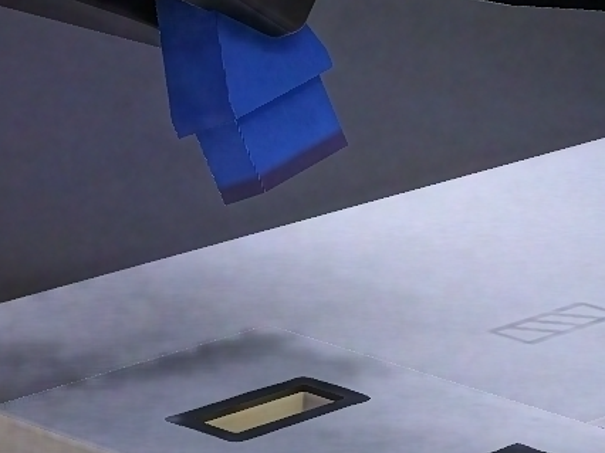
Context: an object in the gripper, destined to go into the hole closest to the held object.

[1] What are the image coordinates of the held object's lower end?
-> [287, 175]
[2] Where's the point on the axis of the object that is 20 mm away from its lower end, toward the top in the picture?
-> [223, 21]
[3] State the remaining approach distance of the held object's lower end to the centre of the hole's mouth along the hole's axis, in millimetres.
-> 28.3 mm
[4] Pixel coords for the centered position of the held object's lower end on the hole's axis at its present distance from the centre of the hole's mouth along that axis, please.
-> [273, 185]
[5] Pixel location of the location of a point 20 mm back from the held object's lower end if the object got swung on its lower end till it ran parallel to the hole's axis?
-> [289, 13]
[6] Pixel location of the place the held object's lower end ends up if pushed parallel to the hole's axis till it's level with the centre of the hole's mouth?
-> [284, 396]
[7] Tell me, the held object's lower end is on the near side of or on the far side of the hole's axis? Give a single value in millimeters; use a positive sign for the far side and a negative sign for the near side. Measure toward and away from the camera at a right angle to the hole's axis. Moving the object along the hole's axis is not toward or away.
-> 4.5
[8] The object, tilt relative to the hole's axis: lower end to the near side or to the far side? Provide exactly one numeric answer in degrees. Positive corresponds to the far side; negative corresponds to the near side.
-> -9.4
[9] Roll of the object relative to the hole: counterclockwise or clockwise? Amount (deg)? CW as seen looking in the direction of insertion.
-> Counterclockwise, 9.5 deg
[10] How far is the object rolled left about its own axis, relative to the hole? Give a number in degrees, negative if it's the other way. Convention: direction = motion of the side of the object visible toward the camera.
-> -9.5
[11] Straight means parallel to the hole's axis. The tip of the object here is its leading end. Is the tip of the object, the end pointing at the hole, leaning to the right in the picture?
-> Yes
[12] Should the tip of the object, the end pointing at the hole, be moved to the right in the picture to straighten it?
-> No
